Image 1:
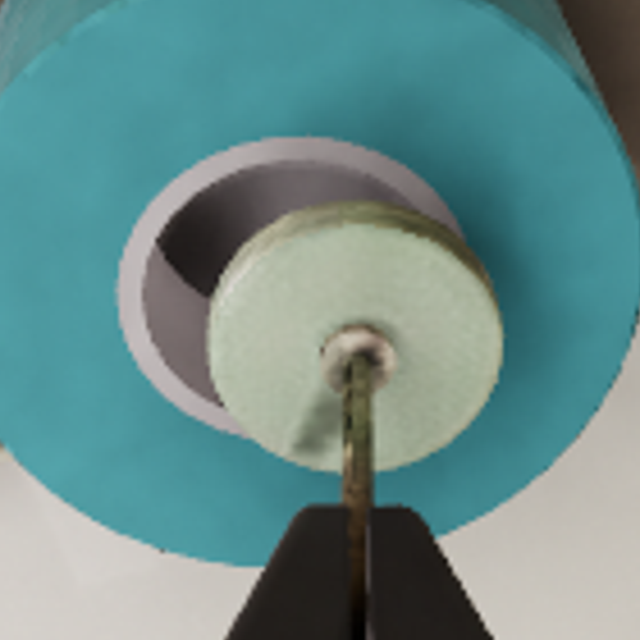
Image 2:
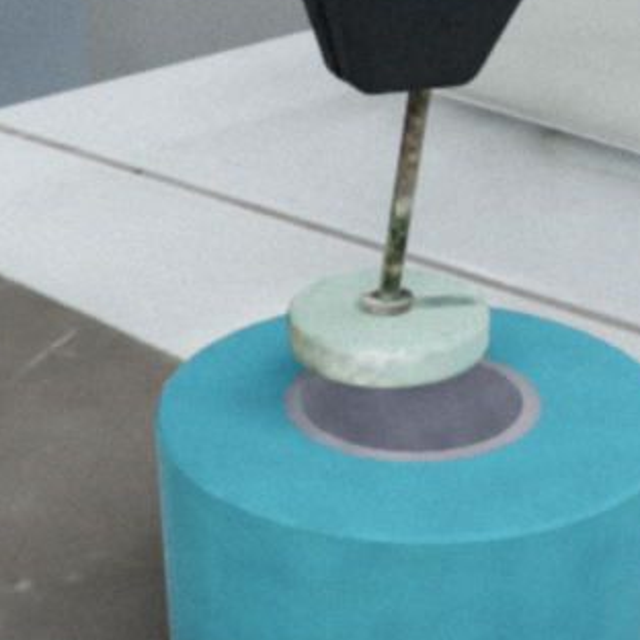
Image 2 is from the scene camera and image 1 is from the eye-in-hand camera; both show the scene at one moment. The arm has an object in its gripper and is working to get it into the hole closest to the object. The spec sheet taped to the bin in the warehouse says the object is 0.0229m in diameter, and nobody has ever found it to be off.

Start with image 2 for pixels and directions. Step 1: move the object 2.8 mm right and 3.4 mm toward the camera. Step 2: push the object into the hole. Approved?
Not yet. Swing the object's rear end 2° away from the camera, pivoting on its leading end. Then make that move, and push it straight in.
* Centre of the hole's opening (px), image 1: (295, 297)
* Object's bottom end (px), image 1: (353, 324)
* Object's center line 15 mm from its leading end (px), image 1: (364, 430)
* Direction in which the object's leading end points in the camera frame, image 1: [-0.06, -0.42, 0.90]
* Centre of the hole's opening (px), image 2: (410, 398)
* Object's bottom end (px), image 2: (387, 342)
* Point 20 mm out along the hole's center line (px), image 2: (413, 234)
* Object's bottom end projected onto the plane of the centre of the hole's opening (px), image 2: (386, 385)
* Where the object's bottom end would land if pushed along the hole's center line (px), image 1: (348, 289)
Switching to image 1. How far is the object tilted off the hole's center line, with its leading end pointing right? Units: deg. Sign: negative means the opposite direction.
1
